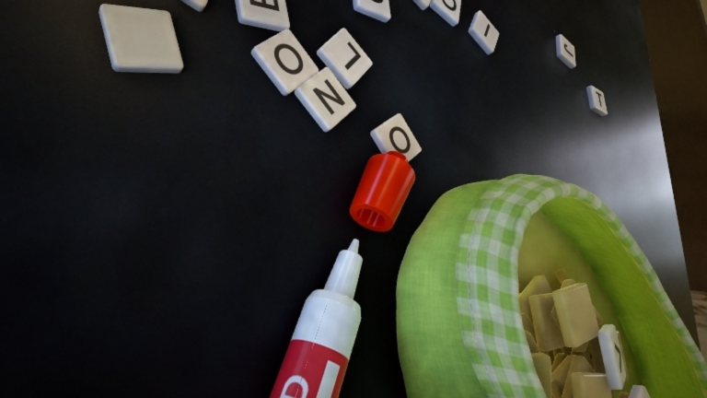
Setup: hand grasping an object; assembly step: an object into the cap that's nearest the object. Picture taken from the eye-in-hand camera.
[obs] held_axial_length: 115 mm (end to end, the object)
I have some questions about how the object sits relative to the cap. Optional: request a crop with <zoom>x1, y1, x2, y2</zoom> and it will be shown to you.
<zoom>270, 190, 420, 340</zoom>
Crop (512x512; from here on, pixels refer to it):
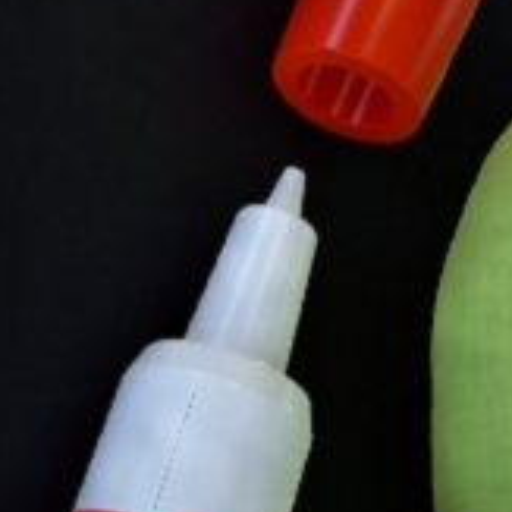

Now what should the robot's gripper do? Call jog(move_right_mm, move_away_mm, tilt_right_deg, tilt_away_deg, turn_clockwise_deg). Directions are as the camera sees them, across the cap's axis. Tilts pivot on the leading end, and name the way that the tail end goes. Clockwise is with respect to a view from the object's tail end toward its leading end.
jog(1.6, -1.7, -5, 0, 0)

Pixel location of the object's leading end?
(295, 171)

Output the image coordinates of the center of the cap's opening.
(345, 97)

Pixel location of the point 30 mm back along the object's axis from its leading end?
(199, 460)

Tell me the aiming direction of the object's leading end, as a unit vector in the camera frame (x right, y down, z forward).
[0.29, -0.80, 0.52]

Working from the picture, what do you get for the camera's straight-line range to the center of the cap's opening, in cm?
14.9 cm

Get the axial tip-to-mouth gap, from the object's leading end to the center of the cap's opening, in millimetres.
9.0 mm

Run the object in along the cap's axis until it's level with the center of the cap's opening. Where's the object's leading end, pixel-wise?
(327, 98)

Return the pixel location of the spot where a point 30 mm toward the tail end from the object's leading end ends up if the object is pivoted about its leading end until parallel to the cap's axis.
(173, 450)

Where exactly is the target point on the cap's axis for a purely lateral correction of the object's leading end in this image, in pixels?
(313, 170)
